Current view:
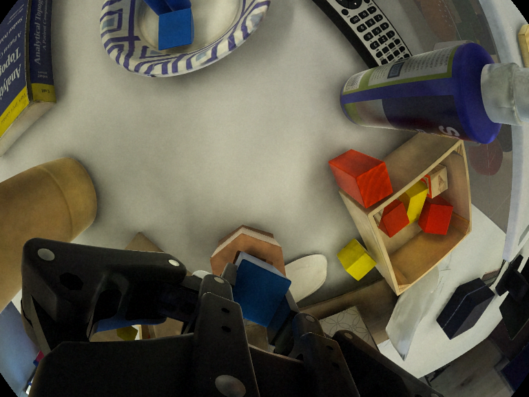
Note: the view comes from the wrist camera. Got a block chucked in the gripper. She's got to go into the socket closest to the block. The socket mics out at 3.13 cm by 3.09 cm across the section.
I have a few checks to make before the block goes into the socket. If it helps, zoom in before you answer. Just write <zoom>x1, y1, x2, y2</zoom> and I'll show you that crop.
<zoom>200, 210, 320, 330</zoom>
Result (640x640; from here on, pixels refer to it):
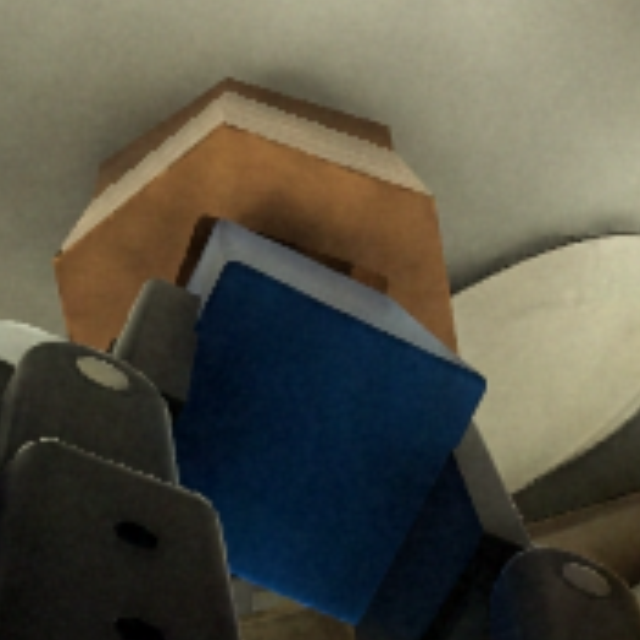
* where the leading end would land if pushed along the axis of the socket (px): (264, 340)
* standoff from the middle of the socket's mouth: 2.6 mm
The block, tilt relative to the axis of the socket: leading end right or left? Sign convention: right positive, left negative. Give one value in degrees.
-2
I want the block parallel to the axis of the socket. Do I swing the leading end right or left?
right
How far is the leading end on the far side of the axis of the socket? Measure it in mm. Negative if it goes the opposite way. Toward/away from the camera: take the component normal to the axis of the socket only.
0.4
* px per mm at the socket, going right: 6.6
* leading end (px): (265, 346)
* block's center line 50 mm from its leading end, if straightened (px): (275, 485)
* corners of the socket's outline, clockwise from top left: (201, 210), (393, 277), (321, 456), (134, 394)
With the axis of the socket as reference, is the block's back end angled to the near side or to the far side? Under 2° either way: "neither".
near side
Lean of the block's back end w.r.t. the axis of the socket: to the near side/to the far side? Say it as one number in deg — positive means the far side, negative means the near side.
-8
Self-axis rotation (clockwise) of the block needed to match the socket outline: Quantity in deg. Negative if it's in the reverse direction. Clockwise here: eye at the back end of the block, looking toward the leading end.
-7
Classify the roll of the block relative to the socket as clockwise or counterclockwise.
clockwise
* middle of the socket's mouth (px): (262, 338)
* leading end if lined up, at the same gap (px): (262, 343)
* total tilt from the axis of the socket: 9°
